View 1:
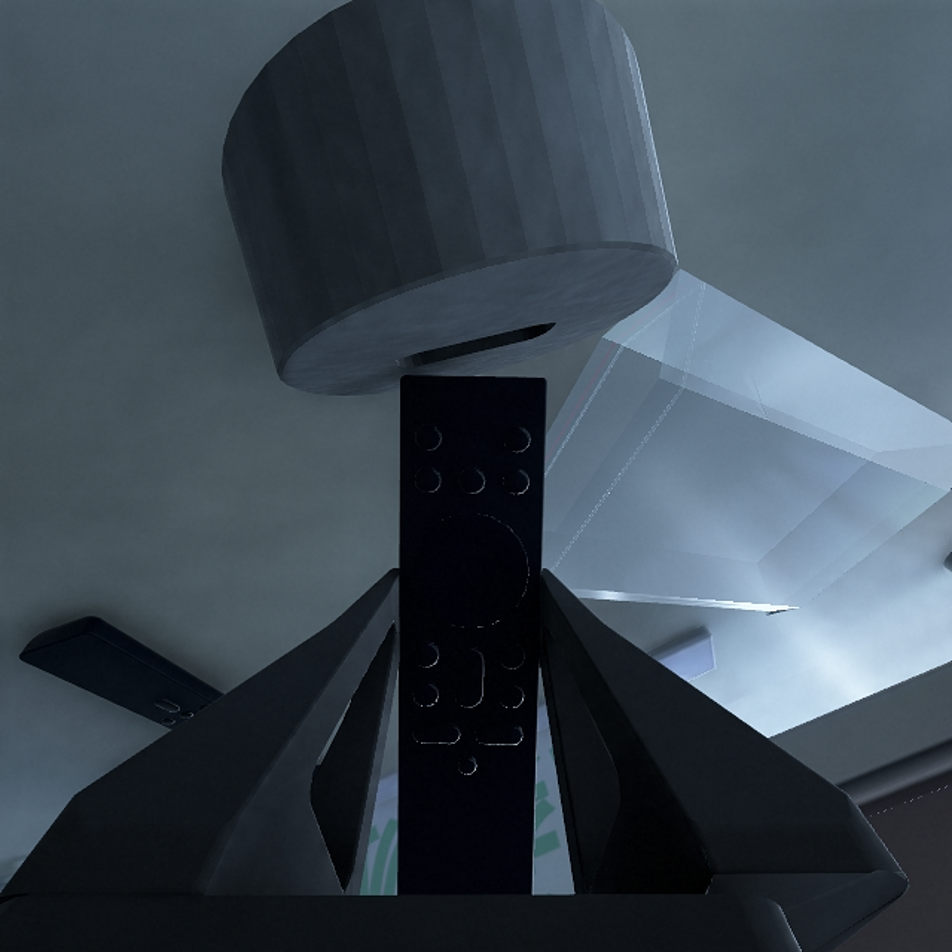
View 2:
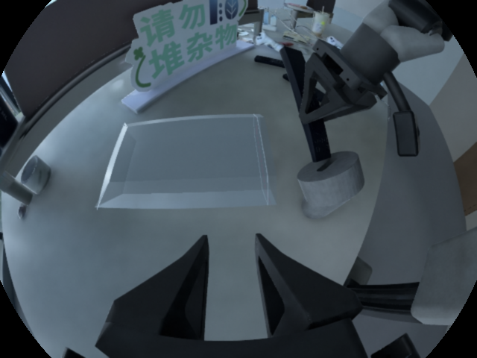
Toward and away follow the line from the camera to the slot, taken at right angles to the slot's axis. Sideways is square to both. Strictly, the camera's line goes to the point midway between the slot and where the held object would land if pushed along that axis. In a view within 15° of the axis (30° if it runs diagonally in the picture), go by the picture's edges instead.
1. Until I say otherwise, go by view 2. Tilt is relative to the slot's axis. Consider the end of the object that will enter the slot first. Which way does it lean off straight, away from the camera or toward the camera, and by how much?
Toward the camera, 12°

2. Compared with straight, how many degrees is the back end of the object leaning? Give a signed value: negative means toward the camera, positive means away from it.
+12°

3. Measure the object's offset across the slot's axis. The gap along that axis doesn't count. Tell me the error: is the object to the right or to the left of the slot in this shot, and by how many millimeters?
To the left, 5 millimeters

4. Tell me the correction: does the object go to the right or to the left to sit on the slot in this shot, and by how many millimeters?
To the right, 5 millimeters

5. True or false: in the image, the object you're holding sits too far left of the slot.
True

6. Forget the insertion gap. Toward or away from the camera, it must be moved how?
Toward the camera

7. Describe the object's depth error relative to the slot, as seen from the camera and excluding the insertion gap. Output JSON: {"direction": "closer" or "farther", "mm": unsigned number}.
{"direction": "farther", "mm": 6}

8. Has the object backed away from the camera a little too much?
Yes

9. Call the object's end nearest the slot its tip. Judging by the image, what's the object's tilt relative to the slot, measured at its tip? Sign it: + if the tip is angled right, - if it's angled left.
-10°

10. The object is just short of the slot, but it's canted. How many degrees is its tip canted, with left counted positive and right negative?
+10°
